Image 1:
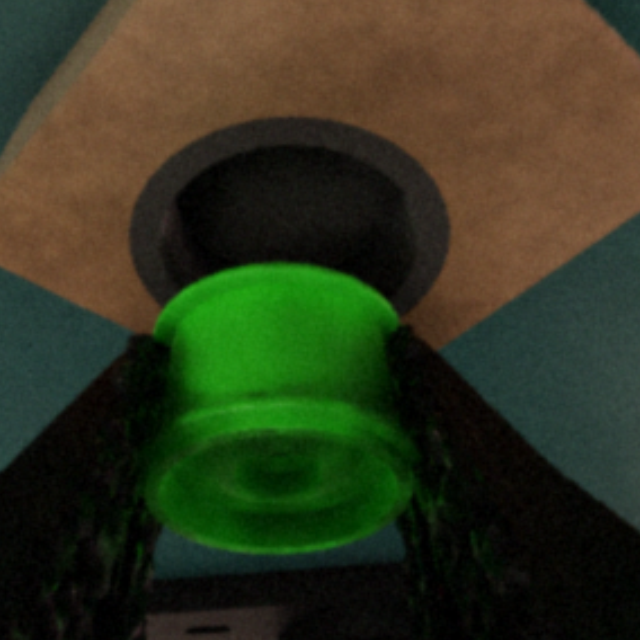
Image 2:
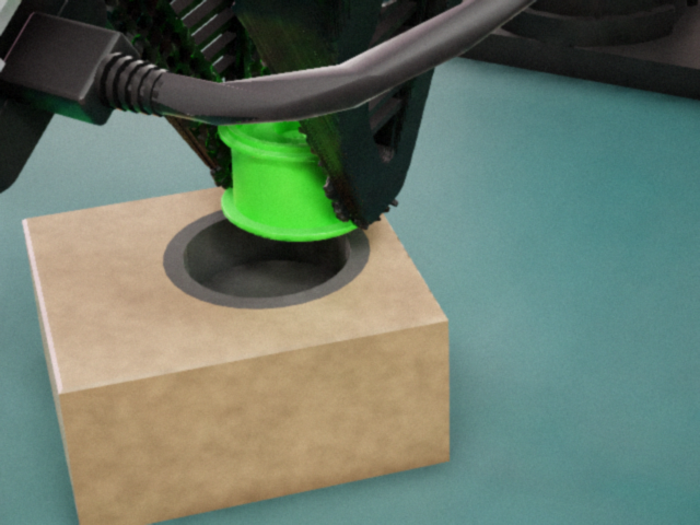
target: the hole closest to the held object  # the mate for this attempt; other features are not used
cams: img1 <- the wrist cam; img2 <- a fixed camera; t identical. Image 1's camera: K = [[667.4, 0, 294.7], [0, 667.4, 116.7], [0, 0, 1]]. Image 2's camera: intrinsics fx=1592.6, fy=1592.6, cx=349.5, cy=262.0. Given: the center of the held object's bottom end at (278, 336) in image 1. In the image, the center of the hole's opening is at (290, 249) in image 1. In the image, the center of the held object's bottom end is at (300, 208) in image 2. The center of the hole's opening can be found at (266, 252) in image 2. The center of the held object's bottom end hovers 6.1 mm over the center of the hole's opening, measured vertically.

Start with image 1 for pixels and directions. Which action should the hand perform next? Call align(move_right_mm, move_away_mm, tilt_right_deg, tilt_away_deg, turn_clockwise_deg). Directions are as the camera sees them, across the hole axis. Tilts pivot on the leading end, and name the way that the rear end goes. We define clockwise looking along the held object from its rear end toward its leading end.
align(1.9, -10.7, 0, -3, 0)
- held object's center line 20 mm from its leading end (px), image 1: (278, 482)
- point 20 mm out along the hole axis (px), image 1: (293, 373)
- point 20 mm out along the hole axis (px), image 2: (260, 170)
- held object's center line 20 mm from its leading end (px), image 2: (298, 124)
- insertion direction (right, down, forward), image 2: [0.04, 0.85, 0.52]
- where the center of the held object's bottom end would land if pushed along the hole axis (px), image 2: (302, 232)
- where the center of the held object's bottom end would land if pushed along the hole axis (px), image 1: (278, 302)
